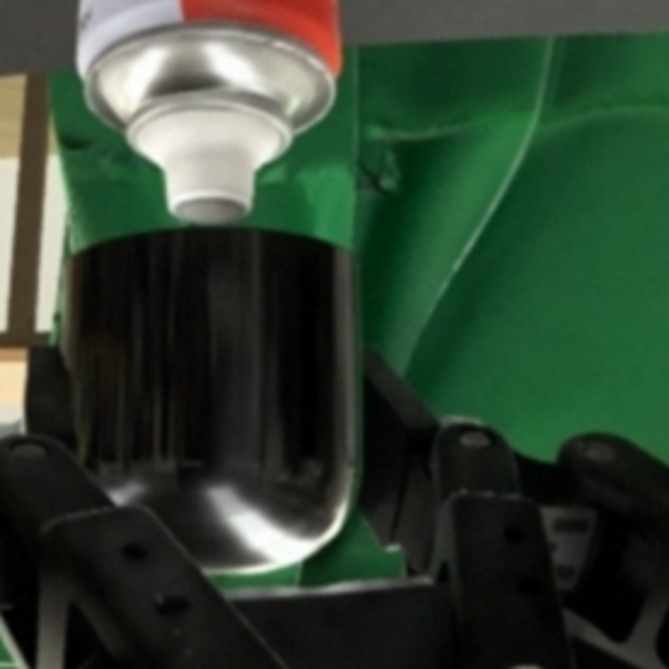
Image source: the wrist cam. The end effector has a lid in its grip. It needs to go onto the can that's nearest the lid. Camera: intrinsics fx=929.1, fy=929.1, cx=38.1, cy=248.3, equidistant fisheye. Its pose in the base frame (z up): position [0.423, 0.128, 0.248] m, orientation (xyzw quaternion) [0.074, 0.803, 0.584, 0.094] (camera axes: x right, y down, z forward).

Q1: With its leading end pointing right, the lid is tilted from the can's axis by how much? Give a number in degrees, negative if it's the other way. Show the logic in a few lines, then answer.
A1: Leading end at x=211, y=272
50 mm back along its center line: x=208, y=555
If it were straight, that would be at x=202, y=555
The difference has a component of 5.2 px right
At about 5.86 px/mm, that's 5.2 / 5.86 = 0.9 mm
Its back end leans asin(0.9 / 50) = 1° that way, so its leading end points left
Answer: -1
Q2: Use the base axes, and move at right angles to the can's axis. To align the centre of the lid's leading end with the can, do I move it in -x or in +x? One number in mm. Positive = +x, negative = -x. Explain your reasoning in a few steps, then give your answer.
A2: Move right ≈ -0.4 mm, along [-1.00, 0.06, 0.00]
Move away from the camera ≈ 2.8 mm, along [0.06, 1.00, 0.00]
x: -0.4 × -1.0 + 2.8 × 0.06 = 0.6 mm
Answer: 0.6
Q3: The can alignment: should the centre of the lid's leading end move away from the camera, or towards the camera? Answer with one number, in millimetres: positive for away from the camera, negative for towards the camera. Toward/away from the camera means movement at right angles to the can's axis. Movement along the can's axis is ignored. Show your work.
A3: Leading end at x=211, y=272, can at x=209, y=211
Gap along the axis ≈ 12.7 mm
Pushed straight on, it lands at x=211, y=206
Its miss has a component of 5.3 px towards the camera
Scale that way ≈ 1.88 px/mm
Offset = 5.3 / 1.88 = 2.8 mm
Answer: 2.8
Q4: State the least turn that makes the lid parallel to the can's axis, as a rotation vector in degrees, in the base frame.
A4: [1, 1, 0]
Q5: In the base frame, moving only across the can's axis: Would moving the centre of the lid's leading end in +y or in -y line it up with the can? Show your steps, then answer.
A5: Move right ≈ -0.4 mm, along [-1.00, 0.06, 0.00]
Move away from the camera ≈ 2.8 mm, along [0.06, 1.00, 0.00]
y: -0.4 × 0.06 + 2.8 × 1.0 = 2.8 mm
Answer: +y
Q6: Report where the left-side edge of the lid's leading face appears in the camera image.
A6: x=64, y=273
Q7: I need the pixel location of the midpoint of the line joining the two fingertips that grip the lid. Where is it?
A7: x=196, y=384
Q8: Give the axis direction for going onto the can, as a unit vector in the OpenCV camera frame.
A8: [0.06, -0.95, 0.30]
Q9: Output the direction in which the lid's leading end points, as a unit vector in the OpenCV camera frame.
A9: [0.04, -0.96, 0.29]
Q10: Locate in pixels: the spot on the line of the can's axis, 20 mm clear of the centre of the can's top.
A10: x=208, y=316
